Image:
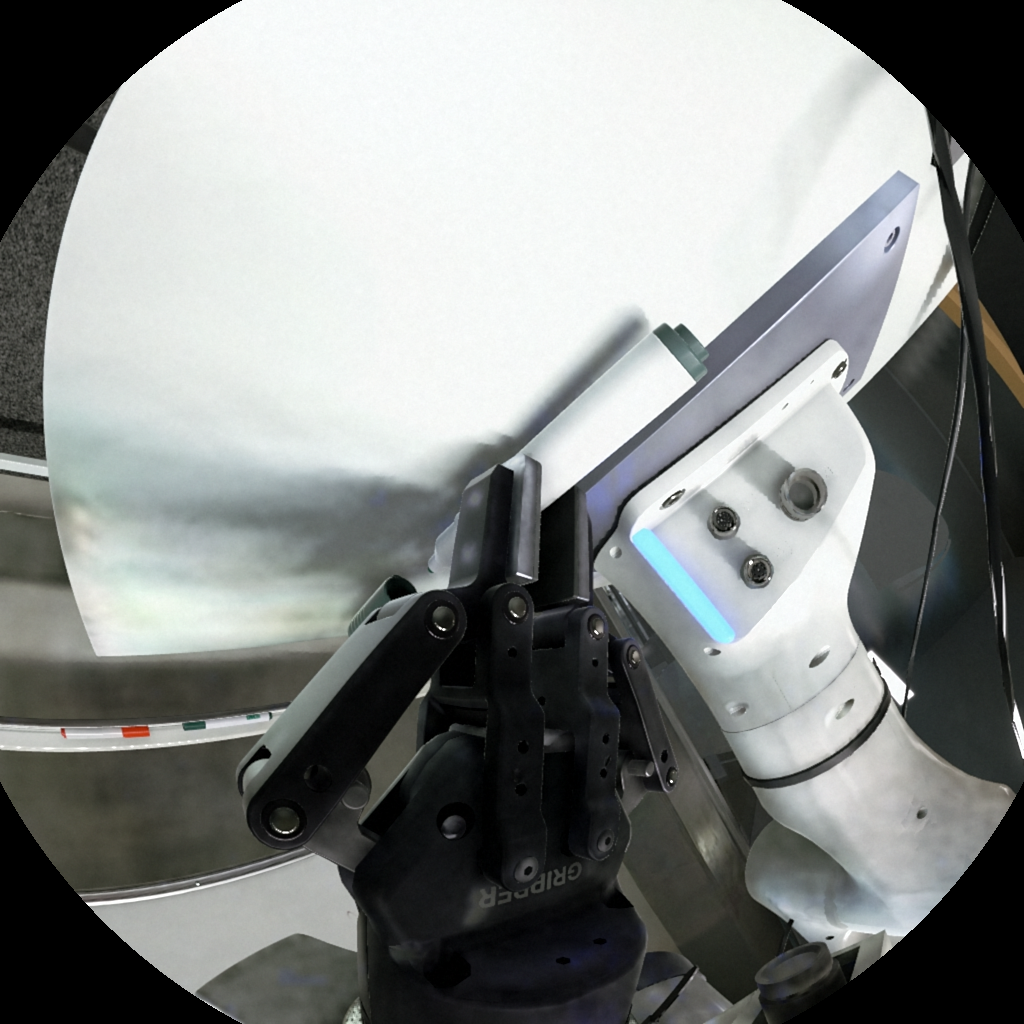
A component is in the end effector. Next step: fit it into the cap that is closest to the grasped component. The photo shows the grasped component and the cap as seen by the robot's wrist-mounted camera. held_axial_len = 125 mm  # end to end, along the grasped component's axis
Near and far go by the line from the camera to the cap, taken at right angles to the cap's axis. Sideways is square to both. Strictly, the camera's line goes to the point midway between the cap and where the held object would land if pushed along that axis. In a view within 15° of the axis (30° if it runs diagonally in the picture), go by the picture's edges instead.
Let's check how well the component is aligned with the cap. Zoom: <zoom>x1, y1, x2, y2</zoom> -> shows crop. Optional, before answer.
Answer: <zoom>350, 500, 470, 620</zoom>
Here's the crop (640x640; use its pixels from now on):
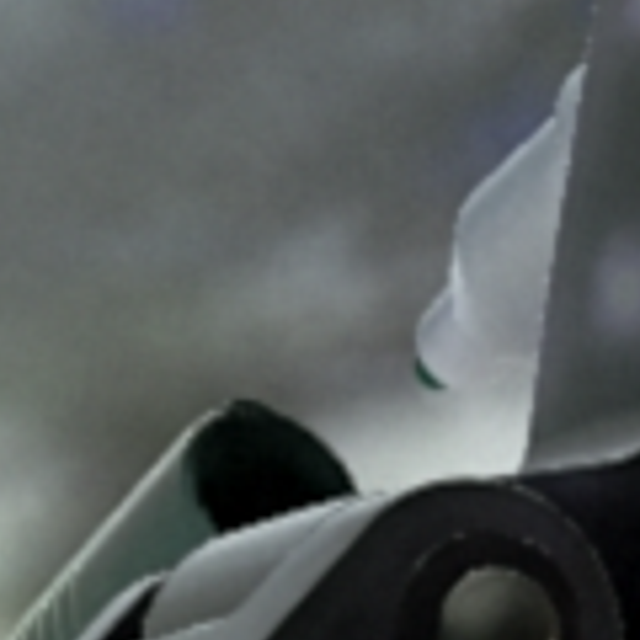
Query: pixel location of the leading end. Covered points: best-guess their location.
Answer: (427, 377)
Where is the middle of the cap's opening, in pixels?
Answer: (279, 494)
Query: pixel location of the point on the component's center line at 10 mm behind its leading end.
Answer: (498, 314)
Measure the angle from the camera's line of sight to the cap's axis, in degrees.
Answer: 44
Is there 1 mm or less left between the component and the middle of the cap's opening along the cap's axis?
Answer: No
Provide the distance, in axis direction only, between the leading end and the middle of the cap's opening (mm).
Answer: 18.0
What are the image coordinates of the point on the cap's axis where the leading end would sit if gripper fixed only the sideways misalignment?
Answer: (396, 375)
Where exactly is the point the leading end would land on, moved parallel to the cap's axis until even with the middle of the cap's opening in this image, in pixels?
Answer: (310, 495)
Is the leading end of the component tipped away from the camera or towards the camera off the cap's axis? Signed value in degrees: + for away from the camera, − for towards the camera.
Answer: 6
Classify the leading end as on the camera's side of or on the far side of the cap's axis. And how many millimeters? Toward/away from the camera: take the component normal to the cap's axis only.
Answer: 2.4 mm to the far side
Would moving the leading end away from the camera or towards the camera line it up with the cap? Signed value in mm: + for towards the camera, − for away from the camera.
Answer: 2.4
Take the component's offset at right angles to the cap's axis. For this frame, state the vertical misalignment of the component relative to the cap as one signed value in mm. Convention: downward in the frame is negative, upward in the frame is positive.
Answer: -1.8 mm
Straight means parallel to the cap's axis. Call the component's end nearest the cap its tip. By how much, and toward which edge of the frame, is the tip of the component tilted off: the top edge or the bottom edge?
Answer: 2° toward the top edge
